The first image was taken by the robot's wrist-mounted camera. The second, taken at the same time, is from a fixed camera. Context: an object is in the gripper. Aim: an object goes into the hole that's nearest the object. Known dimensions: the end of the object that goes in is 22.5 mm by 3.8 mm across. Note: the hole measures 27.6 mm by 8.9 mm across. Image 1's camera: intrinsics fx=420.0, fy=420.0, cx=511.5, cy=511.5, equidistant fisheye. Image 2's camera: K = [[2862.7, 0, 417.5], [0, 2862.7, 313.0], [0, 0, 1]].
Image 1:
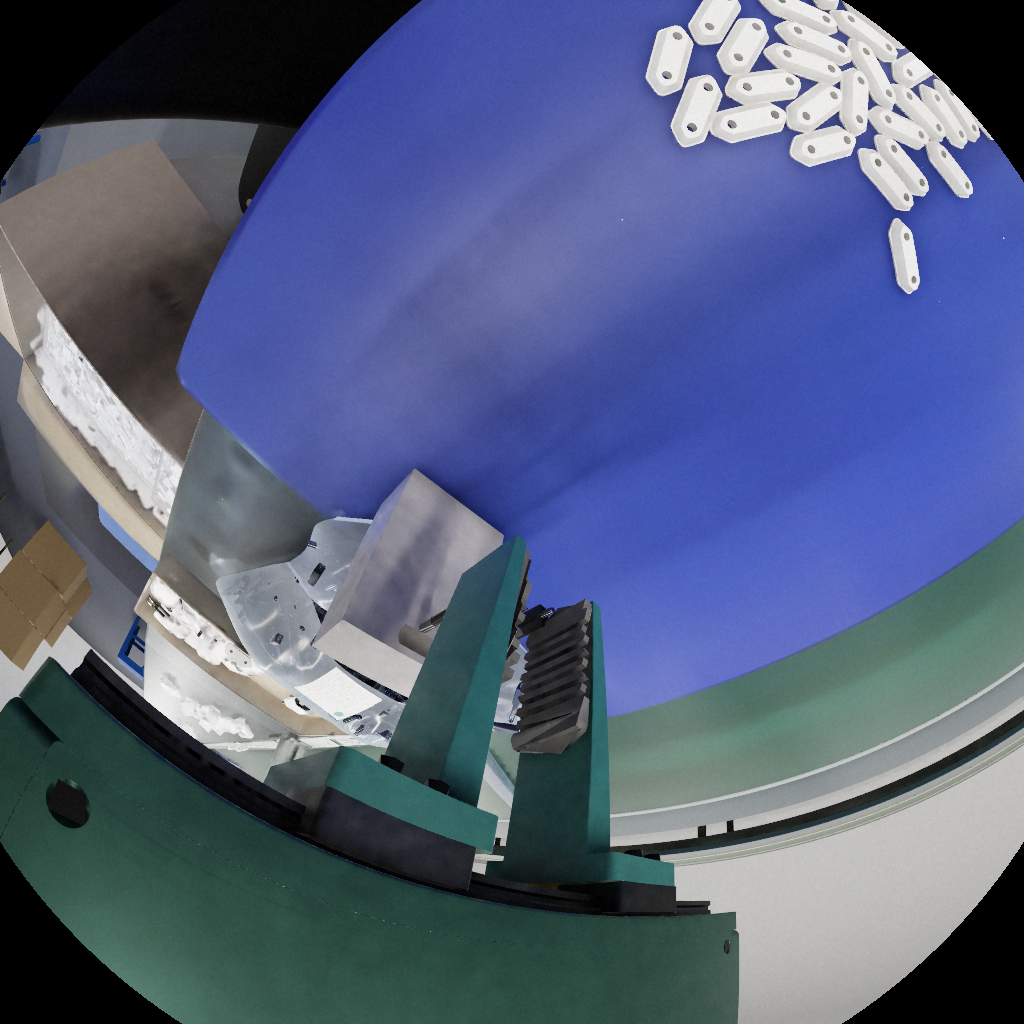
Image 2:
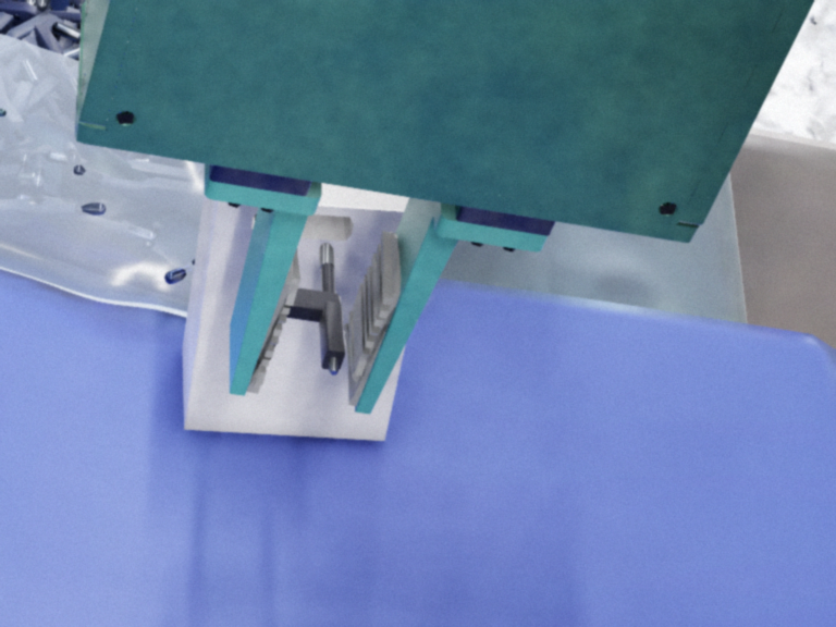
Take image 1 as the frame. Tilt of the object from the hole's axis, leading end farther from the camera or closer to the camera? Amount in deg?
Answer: 1 degree closer

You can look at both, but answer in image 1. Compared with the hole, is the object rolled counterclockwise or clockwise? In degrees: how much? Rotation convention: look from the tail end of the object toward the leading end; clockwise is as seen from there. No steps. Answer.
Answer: 6 degrees clockwise

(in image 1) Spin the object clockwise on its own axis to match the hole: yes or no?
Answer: no

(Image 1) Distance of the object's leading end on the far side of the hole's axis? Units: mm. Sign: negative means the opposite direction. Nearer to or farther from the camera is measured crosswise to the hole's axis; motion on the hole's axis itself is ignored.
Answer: +3.9

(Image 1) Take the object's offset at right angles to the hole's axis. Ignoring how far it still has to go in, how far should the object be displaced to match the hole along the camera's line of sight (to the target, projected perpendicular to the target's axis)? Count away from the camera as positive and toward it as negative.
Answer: -3.9 mm
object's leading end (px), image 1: (440, 642)
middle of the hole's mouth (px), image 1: (429, 648)
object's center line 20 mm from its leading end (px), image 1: (473, 625)
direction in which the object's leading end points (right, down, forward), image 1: [-0.68, 0.51, 0.53]
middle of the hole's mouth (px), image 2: (302, 226)
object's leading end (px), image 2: (292, 240)
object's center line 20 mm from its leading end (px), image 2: (295, 290)
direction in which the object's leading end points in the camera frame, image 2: [-0.07, -0.69, 0.72]
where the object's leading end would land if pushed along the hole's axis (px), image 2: (292, 233)
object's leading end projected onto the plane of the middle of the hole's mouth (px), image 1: (436, 644)
